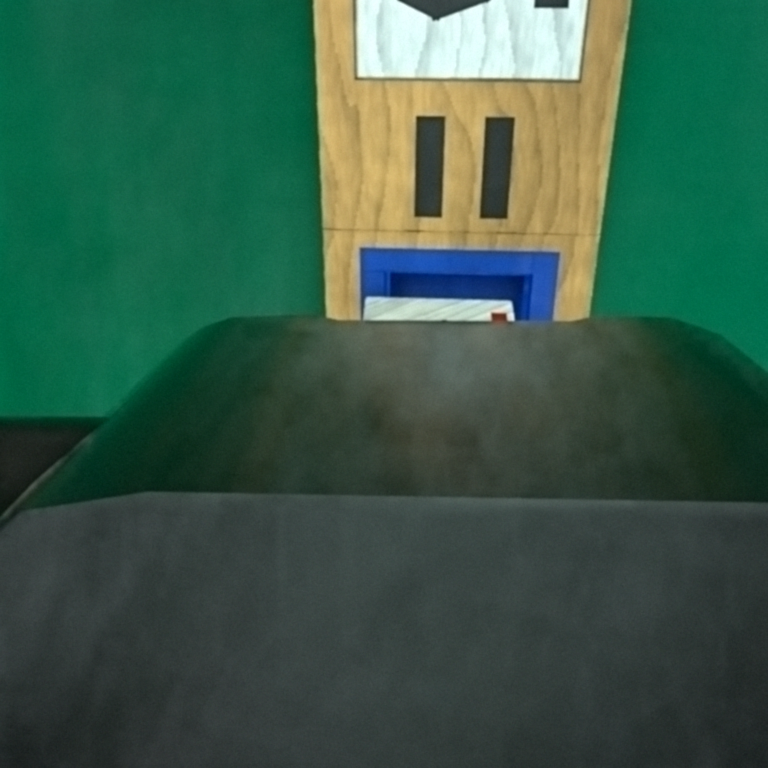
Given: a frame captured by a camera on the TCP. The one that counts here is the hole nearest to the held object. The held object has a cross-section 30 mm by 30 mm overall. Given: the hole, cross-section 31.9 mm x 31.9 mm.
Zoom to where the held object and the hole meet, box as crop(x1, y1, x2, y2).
crop(270, 160, 630, 520)
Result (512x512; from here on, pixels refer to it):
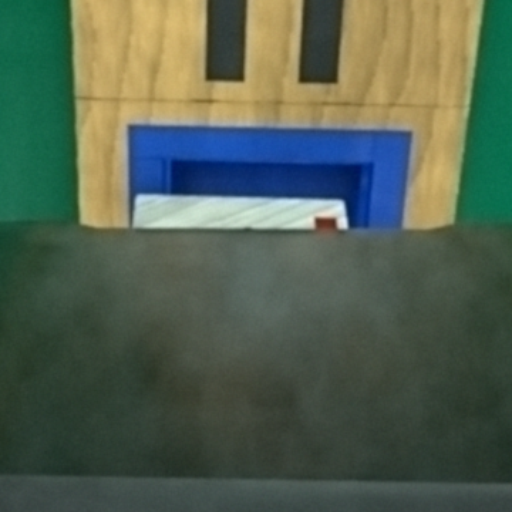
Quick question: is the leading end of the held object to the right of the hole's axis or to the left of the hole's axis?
Left
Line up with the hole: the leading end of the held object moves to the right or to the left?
Right
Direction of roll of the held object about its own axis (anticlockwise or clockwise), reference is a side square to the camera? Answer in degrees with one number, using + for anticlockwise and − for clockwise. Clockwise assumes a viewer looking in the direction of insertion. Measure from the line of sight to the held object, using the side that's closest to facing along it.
-2
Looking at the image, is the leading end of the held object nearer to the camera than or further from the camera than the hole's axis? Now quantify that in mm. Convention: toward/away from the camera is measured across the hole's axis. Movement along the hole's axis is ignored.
Nearer, 3.5 mm
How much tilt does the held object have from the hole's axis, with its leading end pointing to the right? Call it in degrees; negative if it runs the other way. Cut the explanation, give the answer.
-1
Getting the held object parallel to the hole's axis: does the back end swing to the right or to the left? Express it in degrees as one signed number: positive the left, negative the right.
1
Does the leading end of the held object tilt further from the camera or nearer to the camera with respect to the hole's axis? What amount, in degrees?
Nearer, 5 deg
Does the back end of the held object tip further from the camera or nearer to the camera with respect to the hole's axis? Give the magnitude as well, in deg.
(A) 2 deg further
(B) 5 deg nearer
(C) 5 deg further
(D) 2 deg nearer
C
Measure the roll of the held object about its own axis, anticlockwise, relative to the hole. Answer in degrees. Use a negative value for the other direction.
-1
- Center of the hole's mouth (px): (263, 252)
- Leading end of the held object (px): (235, 281)
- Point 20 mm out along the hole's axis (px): (264, 316)
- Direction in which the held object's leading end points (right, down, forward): [0.05, -0.60, 0.80]
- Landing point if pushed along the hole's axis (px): (236, 233)
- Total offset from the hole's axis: 5.6 mm
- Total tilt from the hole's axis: 5 deg
